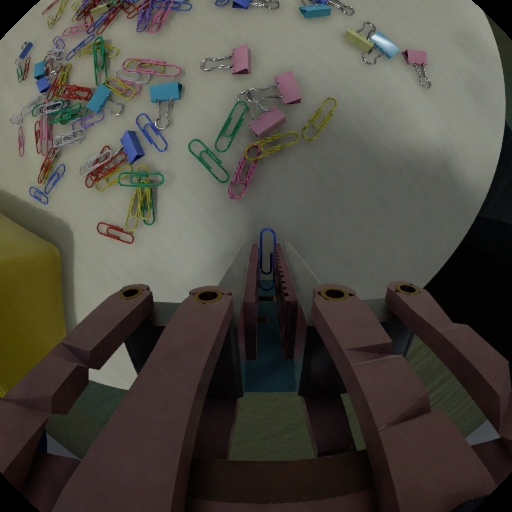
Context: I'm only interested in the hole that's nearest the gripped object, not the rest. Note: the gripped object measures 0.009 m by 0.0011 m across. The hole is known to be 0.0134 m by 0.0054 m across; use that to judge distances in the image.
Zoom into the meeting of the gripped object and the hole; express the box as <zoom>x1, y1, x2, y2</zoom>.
<zoom>220, 230, 320, 330</zoom>
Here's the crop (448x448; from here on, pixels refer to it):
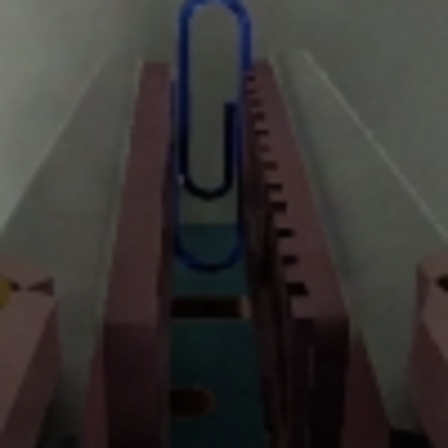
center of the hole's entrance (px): [187, 307]
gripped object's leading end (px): [207, 271]
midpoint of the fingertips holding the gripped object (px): [207, 152]
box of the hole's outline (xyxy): [127, 296, 245, 317]
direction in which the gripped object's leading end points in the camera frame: [0.02, 0.90, 0.44]
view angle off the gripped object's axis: 56 degrees
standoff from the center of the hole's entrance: 5 mm
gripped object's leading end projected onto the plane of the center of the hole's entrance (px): [207, 306]

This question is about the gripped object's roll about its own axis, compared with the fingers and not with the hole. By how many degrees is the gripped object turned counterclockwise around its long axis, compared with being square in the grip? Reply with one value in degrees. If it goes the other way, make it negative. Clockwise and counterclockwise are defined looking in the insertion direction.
-8

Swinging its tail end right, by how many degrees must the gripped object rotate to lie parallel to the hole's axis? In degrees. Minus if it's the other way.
0

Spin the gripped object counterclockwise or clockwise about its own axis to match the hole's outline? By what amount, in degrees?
7 degrees counterclockwise

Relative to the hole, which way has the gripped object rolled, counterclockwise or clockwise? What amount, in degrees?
7 degrees clockwise

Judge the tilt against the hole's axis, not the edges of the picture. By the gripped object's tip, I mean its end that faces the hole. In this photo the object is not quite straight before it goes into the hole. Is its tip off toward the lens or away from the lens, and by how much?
Away from the lens, 10°
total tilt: 10 degrees
